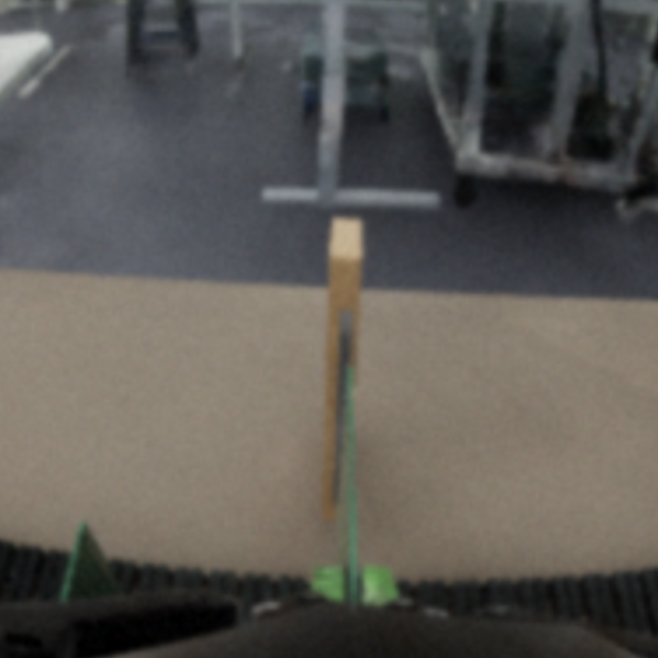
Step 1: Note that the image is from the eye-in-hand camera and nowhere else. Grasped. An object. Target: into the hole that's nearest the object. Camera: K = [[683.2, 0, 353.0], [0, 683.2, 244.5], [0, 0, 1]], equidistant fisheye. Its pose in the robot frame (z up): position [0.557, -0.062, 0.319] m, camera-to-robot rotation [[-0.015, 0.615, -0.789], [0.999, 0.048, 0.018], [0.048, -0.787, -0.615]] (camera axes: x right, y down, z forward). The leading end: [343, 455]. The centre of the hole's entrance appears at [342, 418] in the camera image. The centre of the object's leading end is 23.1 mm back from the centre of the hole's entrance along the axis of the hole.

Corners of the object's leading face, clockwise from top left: [348, 367], [352, 367], [338, 531], [335, 530]
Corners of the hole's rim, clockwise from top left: [340, 332], [351, 333], [343, 491], [334, 490]
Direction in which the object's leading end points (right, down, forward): [-0.01, -0.29, 0.96]
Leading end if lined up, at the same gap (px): [341, 451]
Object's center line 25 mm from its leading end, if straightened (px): [342, 497]
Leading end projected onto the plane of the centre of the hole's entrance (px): [343, 422]
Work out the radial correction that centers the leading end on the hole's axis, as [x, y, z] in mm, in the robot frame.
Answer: [-0.6, -0.8, 1.9]
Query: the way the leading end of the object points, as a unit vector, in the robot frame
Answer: [-0.93, -0.01, -0.36]
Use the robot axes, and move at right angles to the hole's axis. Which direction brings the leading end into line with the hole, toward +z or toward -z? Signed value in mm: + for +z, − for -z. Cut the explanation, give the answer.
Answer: 1.9
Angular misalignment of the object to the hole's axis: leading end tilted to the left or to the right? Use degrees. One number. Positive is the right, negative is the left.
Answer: -1
